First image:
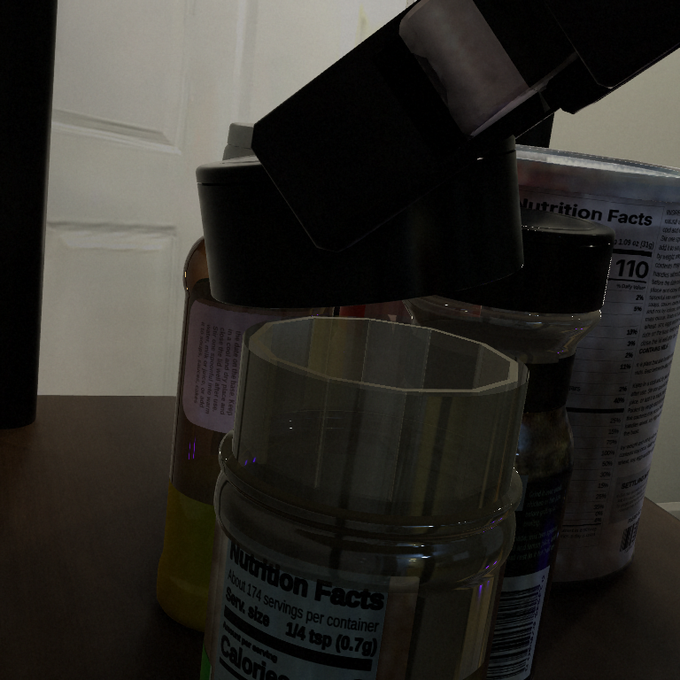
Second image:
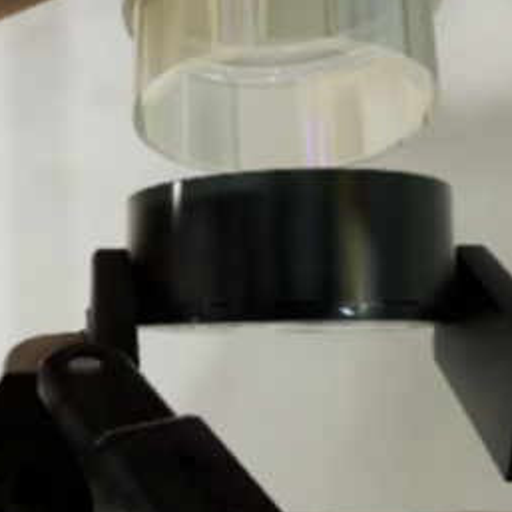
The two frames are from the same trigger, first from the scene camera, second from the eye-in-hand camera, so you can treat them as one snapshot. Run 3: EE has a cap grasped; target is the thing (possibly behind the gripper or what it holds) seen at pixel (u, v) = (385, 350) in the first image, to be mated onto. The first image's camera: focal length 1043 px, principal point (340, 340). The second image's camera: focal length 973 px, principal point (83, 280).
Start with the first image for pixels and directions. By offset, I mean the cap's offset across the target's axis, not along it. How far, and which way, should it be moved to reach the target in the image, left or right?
5 mm right

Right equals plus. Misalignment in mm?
-5 mm

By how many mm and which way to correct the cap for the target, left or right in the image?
5 mm right

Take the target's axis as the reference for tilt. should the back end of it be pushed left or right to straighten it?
right
